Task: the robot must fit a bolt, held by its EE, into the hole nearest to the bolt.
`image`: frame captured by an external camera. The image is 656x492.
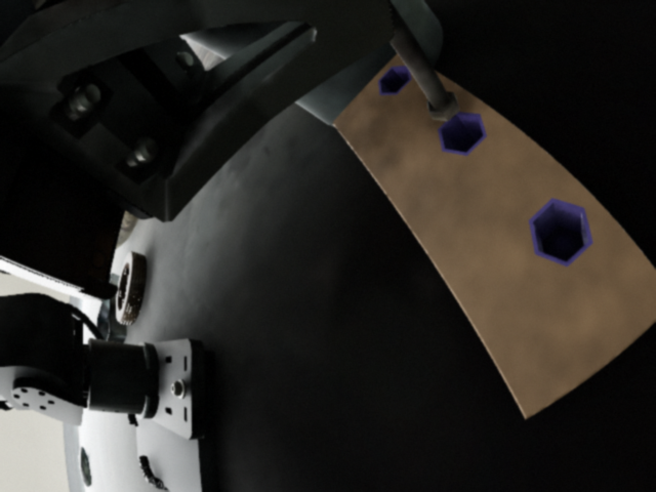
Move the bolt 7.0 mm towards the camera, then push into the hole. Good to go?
Not yet. Swing the bolt's back end 6 deg left, pivoting on its lower end. Then make that move, and slide it straight in.
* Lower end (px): [445, 110]
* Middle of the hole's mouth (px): [461, 132]
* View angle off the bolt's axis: 44 deg
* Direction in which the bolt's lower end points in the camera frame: [0.60, 0.29, 0.74]
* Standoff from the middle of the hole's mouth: 3.2 mm
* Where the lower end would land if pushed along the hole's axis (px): [450, 116]
